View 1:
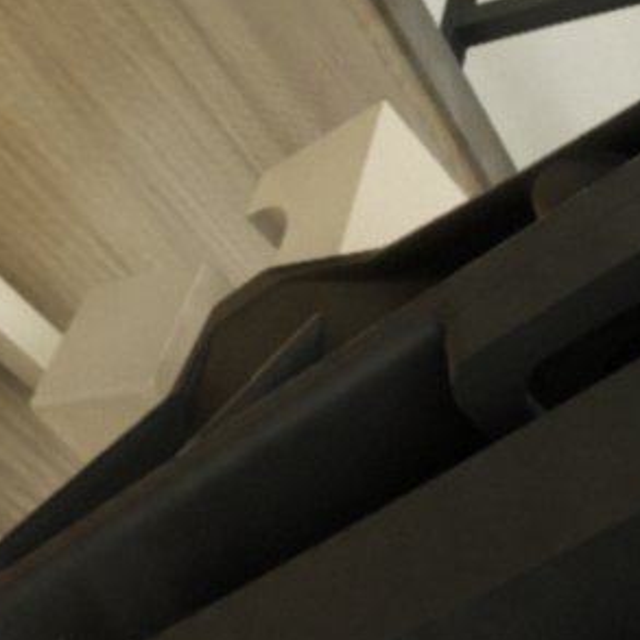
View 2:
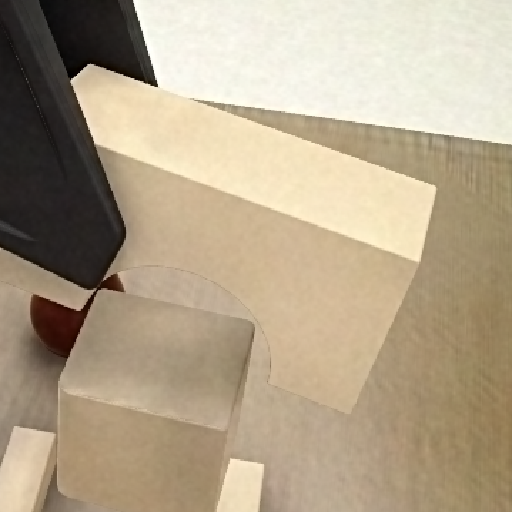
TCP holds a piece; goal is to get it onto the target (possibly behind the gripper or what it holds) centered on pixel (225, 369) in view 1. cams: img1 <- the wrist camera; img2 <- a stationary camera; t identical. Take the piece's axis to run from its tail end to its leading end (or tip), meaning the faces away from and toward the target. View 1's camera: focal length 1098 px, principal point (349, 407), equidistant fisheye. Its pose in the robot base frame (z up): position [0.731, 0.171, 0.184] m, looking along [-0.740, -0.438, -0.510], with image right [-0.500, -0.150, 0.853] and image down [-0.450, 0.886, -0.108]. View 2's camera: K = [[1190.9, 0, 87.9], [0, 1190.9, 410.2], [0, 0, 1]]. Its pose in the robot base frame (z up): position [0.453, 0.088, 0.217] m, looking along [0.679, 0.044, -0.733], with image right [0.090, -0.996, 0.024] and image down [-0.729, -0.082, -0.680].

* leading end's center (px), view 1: (276, 333)
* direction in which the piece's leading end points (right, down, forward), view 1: [-0.77, 0.35, 0.54]
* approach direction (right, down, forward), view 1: [-0.85, 0.11, 0.51]
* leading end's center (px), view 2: (190, 306)
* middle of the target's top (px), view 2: (159, 353)
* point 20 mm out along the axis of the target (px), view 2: (167, 267)
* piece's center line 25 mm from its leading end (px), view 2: (233, 176)
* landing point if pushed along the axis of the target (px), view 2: (185, 350)
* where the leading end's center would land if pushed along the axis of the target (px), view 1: (226, 342)
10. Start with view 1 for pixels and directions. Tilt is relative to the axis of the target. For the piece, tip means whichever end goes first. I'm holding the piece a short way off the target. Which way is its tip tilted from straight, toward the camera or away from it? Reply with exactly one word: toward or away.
away
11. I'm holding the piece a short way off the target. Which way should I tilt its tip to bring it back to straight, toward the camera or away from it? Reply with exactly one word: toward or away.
toward
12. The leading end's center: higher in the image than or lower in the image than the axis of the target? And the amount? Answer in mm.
higher, 5 mm
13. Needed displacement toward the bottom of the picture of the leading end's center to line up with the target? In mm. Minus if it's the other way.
5
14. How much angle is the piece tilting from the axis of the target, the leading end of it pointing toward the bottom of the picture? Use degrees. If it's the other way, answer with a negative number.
14.5
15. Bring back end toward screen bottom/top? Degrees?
Toward screen bottom, 14.5°
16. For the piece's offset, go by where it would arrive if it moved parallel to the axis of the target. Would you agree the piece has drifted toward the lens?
No
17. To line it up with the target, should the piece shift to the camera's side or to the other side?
the camera's side
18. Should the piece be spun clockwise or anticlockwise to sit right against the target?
anticlockwise
